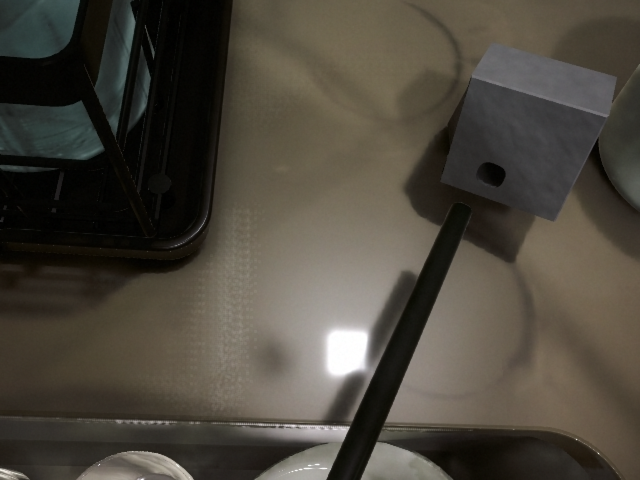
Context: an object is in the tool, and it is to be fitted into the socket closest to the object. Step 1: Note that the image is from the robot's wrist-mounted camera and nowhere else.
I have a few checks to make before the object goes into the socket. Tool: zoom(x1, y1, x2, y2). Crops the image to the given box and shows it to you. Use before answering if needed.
zoom(390, 150, 530, 290)
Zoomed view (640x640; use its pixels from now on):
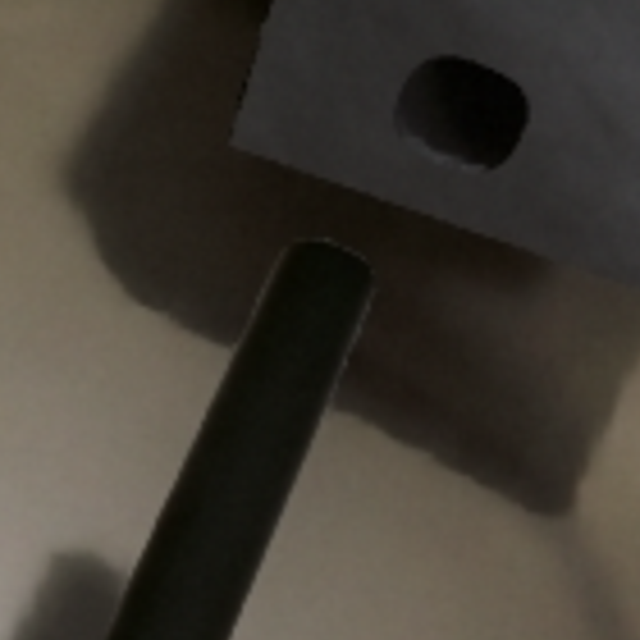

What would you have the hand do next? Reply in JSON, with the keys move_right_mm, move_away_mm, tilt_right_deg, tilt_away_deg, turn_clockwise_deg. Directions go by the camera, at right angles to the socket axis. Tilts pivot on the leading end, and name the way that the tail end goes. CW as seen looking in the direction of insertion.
{"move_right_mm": 4.2, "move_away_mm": 0.2, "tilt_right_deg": -1, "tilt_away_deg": -3, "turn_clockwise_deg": 0}
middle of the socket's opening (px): [460, 115]
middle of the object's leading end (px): [327, 272]
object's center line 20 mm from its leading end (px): [252, 443]
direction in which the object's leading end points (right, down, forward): [0.42, -0.64, 0.64]

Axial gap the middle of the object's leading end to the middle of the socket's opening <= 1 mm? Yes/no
no
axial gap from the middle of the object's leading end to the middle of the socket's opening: 26.2 mm
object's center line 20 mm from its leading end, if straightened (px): [250, 431]
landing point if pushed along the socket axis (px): [412, 93]
